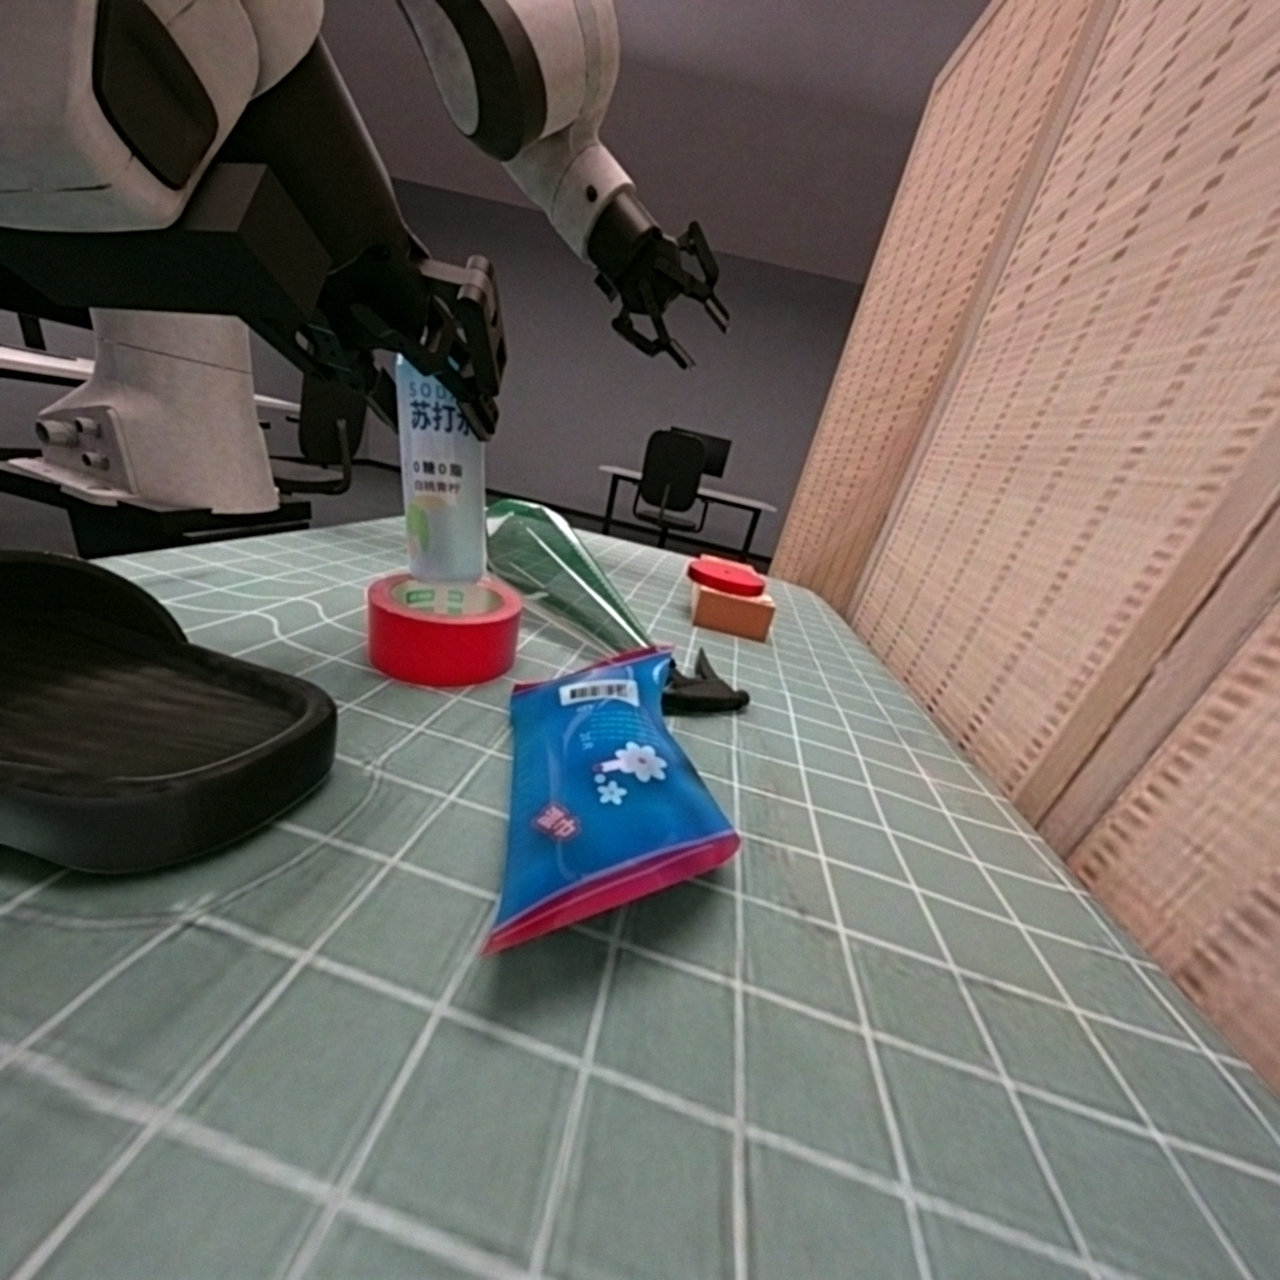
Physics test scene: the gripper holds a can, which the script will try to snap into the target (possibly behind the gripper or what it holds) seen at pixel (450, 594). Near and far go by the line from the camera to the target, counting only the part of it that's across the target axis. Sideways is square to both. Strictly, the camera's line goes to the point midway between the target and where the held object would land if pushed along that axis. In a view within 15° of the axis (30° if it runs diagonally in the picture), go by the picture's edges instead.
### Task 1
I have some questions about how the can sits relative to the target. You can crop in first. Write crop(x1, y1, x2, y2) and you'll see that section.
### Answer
crop(290, 300, 660, 670)
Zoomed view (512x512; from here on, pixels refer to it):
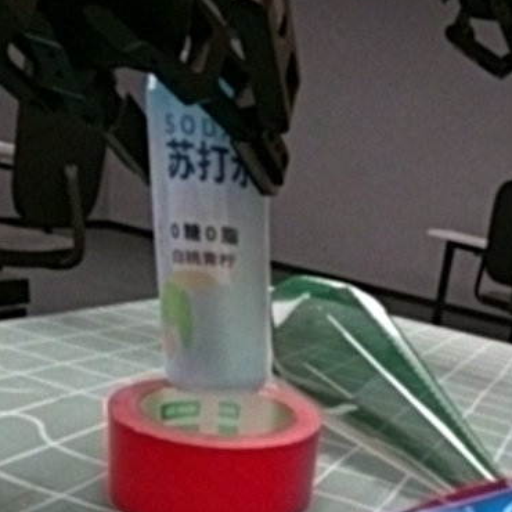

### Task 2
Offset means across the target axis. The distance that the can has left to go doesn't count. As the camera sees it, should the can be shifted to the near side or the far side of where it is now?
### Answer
the near side

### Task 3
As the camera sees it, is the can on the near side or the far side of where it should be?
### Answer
the far side

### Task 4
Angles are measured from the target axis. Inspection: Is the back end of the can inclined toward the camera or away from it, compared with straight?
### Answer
The back end is inclined 9° away from the camera.

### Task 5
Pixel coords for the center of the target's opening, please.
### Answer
[221, 408]

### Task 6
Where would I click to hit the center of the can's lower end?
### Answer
[219, 388]

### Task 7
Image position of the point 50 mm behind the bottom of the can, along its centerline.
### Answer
[215, 290]

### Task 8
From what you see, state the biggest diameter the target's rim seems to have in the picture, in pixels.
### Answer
156 px

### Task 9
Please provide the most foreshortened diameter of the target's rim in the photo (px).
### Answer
49 px

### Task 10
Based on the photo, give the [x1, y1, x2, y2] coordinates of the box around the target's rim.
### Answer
[139, 384, 295, 435]

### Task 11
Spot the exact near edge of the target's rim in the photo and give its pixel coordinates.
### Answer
[219, 435]

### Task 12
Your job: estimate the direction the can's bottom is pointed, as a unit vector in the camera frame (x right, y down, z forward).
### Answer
[-0.08, 0.96, 0.27]

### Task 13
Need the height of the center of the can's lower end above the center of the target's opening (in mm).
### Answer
6.1 mm

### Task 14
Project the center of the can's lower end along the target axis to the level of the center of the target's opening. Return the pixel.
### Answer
[219, 399]

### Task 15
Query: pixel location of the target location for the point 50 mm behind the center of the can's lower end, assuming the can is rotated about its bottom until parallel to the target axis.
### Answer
[225, 293]
